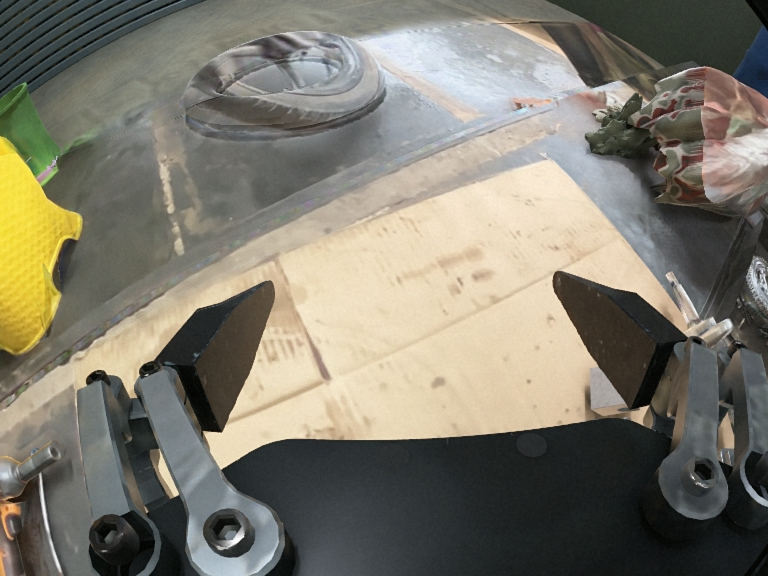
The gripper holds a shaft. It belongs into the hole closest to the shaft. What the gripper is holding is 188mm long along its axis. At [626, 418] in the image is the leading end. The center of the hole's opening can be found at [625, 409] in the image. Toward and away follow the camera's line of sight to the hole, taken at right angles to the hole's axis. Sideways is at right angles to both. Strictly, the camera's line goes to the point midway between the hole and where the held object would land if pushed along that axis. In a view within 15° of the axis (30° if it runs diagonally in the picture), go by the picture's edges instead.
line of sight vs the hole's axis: 78°
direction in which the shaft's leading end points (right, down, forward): [0.18, -0.85, 0.50]
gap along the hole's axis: 8.6 mm
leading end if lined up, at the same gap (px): [625, 418]
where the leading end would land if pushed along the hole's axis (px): [626, 409]
